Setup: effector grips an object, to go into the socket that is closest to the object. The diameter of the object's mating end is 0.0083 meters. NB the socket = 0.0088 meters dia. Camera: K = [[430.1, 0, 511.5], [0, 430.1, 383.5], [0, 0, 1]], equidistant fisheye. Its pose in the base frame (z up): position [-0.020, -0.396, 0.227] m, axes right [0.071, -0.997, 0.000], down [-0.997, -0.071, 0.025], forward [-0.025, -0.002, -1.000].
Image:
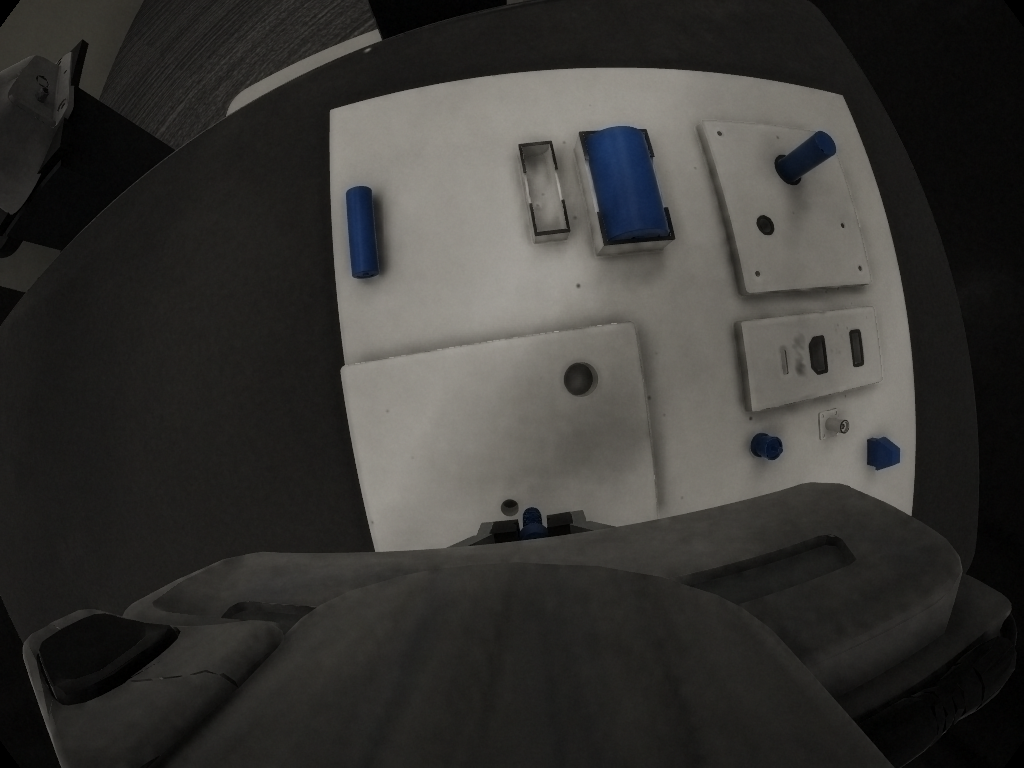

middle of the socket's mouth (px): (509, 508)
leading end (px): (531, 515)
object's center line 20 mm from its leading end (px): (534, 536)
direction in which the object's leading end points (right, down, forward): [-0.01, -0.13, 0.99]
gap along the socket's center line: 24.5 mm
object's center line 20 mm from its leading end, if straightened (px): (534, 531)
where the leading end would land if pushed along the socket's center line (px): (529, 499)
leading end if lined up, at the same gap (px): (509, 524)
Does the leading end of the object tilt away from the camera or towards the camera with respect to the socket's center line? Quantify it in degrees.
towards, 6 degrees
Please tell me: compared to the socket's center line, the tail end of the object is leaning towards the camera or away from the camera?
away
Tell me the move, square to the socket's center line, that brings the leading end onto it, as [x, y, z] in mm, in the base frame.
[-5.1, 9.5, 0.0]
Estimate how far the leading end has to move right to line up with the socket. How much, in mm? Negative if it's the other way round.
-10.1
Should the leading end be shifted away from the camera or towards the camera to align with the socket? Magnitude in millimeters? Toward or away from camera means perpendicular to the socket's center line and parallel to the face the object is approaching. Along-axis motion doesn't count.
away, 3.8 mm
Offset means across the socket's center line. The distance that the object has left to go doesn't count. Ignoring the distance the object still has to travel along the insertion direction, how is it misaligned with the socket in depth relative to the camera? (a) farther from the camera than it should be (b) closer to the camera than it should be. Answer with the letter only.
b
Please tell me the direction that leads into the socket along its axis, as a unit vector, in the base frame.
[0.00, 0.00, -1.00]
